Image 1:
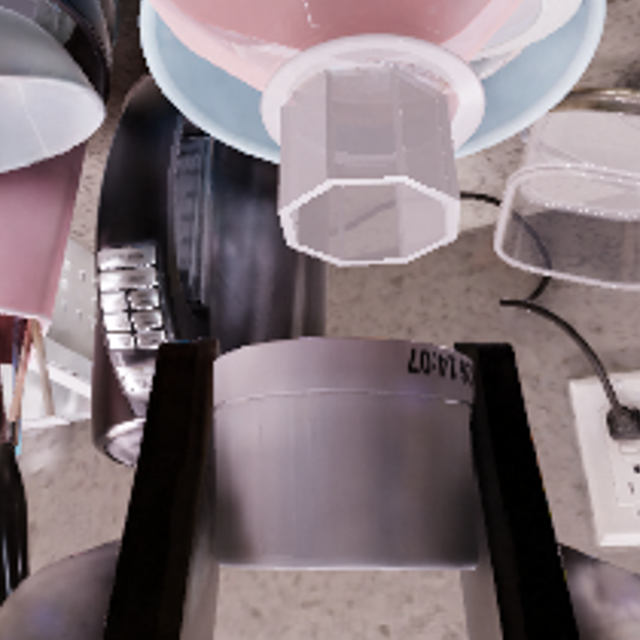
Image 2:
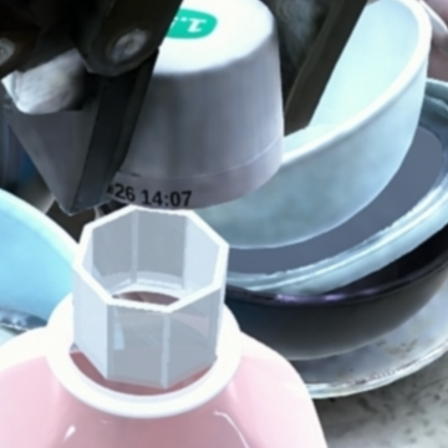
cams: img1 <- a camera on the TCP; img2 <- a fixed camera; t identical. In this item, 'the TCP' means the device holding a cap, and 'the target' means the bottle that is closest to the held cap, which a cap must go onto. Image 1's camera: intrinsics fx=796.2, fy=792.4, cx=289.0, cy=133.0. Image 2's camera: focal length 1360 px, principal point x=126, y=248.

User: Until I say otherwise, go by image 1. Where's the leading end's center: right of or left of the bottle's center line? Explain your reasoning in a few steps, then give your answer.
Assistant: Leading end at x=342, y=366, bottle at x=370, y=225
Gap along the axis ≈ 19.7 mm
Pushed straight on, it lands at x=338, y=225
Its miss has a component of 31.1 px left
Scale that way ≈ 7.35 px/mm
Offset = 31.1 / 7.35 = 4.2 mm
Answer: left
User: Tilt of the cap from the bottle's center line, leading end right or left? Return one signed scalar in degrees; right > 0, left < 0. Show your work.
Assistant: Leading end at x=342, y=366
20 mm back along its center line: x=347, y=550
If it were straight, that would be at x=347, y=548
The difference has a component of 1.0 px left
At about 9.2 px/mm, that's 1.0 / 9.2 = 0.1 mm
Its tail end leans asin(0.1 / 20) = 0° that way
Answer: 0
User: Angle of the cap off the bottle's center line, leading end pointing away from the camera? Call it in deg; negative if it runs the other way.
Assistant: -8
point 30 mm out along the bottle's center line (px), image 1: x=382, y=454
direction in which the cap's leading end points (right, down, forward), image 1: [0.01, -0.88, 0.47]
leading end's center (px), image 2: x=178, y=152
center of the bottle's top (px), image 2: x=151, y=255
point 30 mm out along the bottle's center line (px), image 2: x=156, y=106
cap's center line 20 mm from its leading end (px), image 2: x=174, y=34
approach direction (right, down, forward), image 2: [-0.02, 0.72, 0.69]
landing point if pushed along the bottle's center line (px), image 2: x=173, y=246
